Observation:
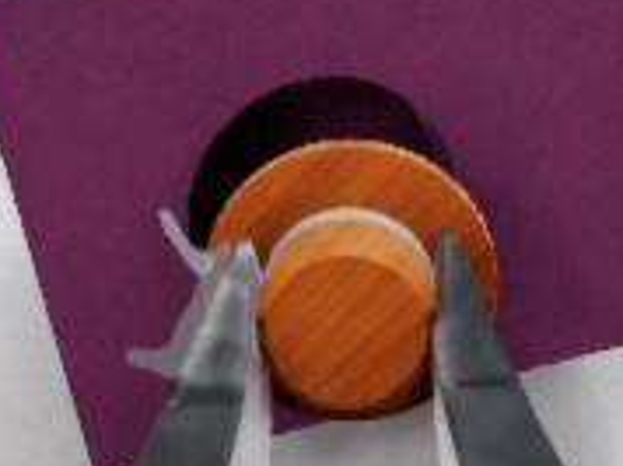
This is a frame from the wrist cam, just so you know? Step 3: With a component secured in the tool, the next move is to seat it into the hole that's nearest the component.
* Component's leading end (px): x=349, y=282
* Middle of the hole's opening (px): x=326, y=216
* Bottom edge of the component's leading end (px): x=347, y=411
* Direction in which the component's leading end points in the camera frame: [0.06, -0.40, 0.92]
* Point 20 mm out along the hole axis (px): x=366, y=270
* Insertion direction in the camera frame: [-0.21, -0.41, 0.89]
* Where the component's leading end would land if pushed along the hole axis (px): x=325, y=247
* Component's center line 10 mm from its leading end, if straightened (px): x=371, y=313
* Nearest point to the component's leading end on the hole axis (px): x=350, y=248
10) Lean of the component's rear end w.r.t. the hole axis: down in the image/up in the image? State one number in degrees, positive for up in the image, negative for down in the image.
1.2
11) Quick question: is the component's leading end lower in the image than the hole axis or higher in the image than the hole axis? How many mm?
Lower, 4 mm
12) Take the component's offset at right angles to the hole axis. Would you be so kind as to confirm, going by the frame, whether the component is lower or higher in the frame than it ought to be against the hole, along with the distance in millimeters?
Lower, 4 mm
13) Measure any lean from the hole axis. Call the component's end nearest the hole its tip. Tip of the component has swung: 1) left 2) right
2
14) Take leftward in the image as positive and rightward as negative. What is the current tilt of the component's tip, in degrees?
-15.7°
